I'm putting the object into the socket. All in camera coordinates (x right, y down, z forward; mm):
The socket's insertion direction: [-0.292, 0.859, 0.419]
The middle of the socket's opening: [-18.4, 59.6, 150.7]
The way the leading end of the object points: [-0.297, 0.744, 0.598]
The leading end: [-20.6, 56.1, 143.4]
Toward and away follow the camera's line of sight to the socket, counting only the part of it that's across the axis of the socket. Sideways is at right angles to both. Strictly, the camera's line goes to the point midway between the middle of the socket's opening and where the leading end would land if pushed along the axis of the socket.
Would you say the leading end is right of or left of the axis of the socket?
left
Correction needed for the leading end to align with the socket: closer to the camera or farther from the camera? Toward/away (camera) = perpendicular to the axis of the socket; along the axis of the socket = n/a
farther
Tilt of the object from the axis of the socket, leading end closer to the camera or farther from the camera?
farther
